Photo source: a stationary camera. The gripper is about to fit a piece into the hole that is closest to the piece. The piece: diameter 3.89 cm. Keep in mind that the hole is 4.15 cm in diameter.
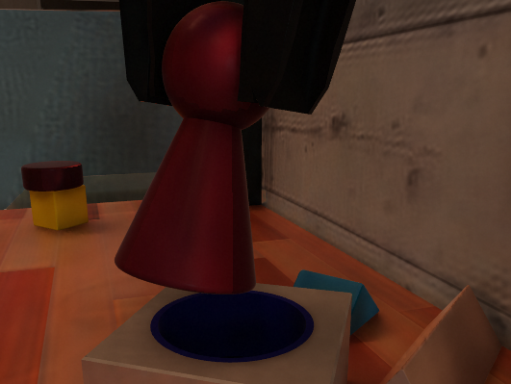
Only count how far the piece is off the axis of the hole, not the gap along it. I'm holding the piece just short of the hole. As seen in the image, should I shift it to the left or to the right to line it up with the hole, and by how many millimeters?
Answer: To the right, 12.6 mm
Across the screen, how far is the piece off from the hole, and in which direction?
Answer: 12.6 mm to the left
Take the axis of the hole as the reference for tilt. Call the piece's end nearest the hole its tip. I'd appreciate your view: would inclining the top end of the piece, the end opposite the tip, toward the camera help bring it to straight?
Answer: Yes
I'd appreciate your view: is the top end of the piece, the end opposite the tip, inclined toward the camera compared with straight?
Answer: No
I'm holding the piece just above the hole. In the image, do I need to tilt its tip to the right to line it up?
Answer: Yes
